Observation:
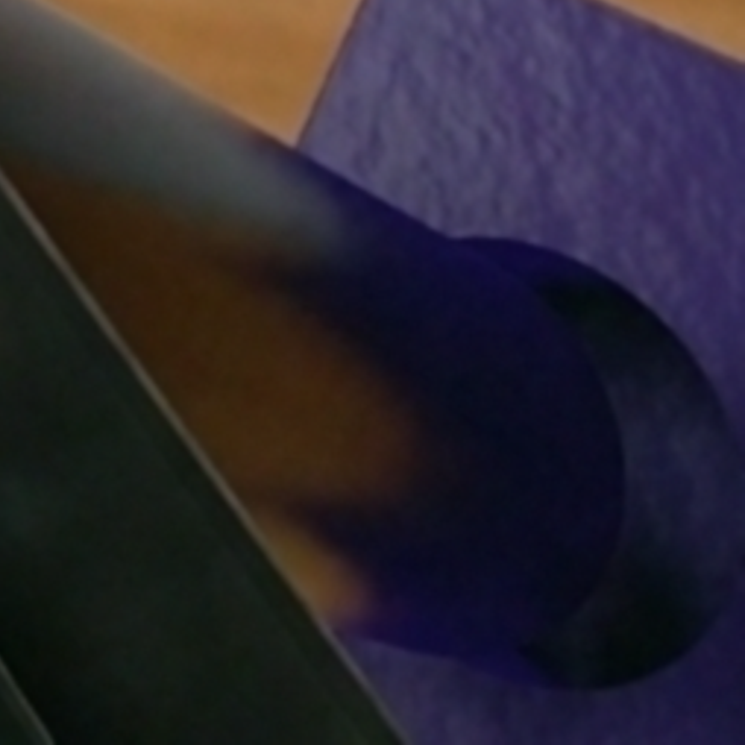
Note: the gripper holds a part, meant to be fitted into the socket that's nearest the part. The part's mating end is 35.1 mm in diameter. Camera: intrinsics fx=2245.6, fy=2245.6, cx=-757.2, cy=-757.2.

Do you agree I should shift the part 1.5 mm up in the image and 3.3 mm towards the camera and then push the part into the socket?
No. Swing the part's tail end 2° towards the camera, pivoting on its leading end. Then make that move, and slide it straight in.
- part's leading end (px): (416, 437)
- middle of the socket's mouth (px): (510, 452)
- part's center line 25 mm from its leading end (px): (312, 392)
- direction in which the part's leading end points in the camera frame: [0.67, 0.46, 0.58]
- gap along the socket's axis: 16.4 mm
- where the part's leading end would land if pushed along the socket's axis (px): (471, 455)
